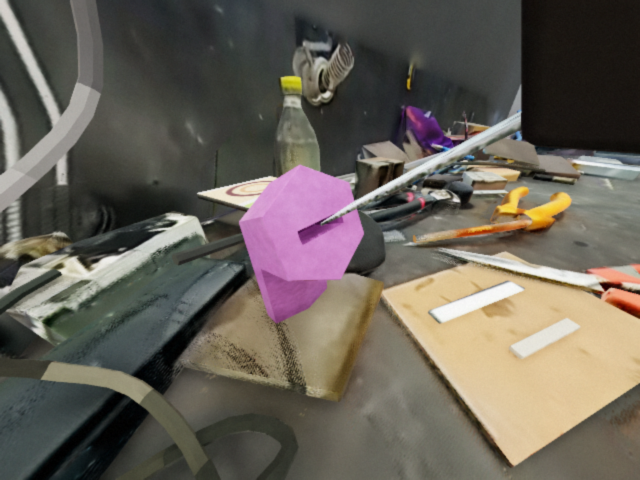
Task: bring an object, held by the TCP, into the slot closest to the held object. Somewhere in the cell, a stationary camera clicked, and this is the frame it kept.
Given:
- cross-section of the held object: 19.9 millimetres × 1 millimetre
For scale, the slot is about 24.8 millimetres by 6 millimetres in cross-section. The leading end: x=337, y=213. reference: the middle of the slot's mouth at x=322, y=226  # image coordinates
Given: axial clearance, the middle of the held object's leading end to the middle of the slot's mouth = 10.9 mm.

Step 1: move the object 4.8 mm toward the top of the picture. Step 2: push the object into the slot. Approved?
Not yet. That move goes the wrong way. Swing the object's back end 12 degrees toward the bottom of the picture and 3 degrees away from the viewer, pivoting on its leading end. Roll it 6 degrees clockwise, as seen from its back end. Shift the object 4.8 mm toward the bottom of the picture. Then guide it straight in.
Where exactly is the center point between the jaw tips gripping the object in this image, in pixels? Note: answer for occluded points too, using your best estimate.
x=604, y=137
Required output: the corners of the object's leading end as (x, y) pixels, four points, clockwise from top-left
x=319, y=223, x=352, y=202, x=353, y=204, x=321, y=226
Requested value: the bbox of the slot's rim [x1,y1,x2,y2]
[296, 210, 344, 245]
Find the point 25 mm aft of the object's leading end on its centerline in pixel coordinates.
x=389, y=186
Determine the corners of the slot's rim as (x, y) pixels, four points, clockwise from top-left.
x=296, y=231, x=340, y=210, x=344, y=222, x=302, y=245
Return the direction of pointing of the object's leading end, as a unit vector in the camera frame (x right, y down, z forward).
[-0.50, 0.18, 0.85]
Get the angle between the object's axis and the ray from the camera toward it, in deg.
40
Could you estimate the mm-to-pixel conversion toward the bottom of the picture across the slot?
2.3
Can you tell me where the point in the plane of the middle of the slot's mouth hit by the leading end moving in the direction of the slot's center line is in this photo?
x=321, y=215
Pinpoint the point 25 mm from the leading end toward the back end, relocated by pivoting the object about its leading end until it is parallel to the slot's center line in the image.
x=395, y=205
